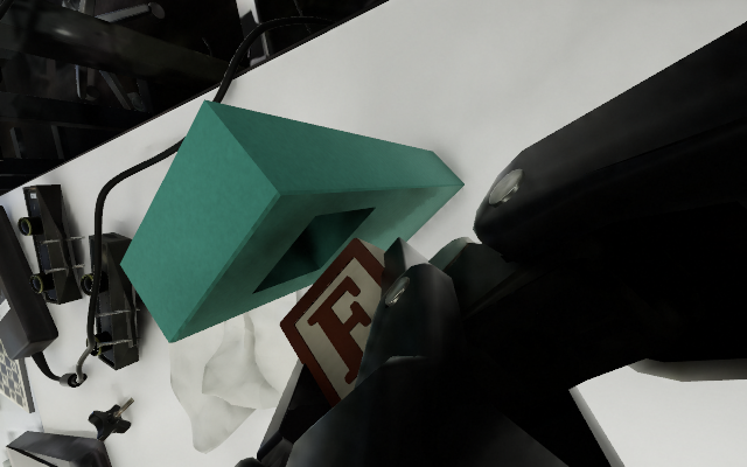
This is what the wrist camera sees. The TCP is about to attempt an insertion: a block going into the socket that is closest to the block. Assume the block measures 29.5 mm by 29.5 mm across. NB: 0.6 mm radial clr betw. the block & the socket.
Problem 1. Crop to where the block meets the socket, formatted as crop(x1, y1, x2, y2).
crop(160, 130, 440, 410)
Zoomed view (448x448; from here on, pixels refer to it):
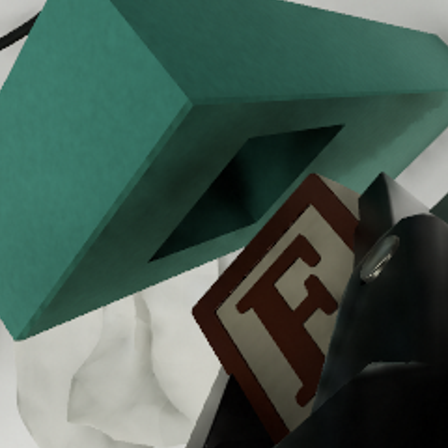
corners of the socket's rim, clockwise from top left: x=249, y=137, x=346, y=123, x=256, y=222, x=146, y=263
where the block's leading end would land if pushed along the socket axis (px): x=250, y=191

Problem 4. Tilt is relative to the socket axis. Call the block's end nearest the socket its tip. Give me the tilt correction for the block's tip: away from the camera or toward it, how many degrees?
Toward the camera, 19°

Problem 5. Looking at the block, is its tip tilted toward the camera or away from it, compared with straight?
away
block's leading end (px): x=301, y=254
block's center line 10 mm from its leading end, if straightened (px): x=337, y=300
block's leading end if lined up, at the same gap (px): x=303, y=251

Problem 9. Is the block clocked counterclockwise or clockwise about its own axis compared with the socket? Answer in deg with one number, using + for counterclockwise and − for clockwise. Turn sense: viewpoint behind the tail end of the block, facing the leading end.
-15

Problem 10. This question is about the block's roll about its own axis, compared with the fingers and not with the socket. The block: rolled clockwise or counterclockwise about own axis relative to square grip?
clockwise

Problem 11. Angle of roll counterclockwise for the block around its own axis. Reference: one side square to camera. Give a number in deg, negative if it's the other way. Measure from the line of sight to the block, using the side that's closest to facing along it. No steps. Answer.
+20
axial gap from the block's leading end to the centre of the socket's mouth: 14.5 mm
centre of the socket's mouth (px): x=253, y=188
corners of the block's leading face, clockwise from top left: x=311, y=169, x=392, y=208, x=292, y=317, x=188, y=310
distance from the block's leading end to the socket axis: 0.6 mm
